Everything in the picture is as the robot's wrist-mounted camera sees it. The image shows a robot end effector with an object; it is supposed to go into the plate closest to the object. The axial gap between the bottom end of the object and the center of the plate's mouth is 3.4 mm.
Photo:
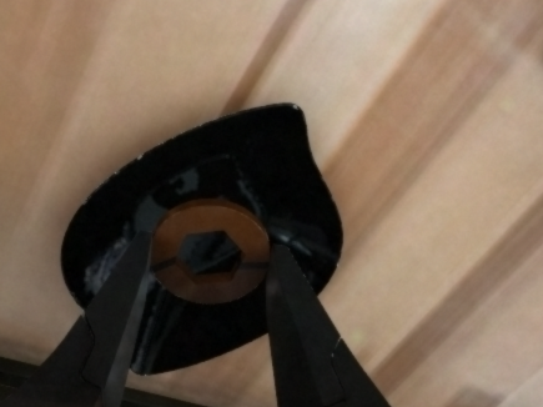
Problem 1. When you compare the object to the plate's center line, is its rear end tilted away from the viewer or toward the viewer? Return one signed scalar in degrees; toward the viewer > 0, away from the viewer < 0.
2.3

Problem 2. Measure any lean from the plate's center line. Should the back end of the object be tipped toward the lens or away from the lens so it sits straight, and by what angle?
Away from the lens, 2.3°

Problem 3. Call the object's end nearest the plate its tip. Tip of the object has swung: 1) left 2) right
2

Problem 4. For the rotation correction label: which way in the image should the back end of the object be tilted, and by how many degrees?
Right, 9.0°

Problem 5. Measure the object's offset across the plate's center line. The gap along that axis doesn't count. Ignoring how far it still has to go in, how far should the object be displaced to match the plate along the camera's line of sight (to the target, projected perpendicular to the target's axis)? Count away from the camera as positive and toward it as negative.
+7 mm

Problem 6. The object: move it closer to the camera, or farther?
Farther
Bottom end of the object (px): (209, 249)
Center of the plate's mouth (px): (206, 259)
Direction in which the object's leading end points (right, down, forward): [0.05, -0.47, 0.88]
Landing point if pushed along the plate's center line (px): (207, 242)
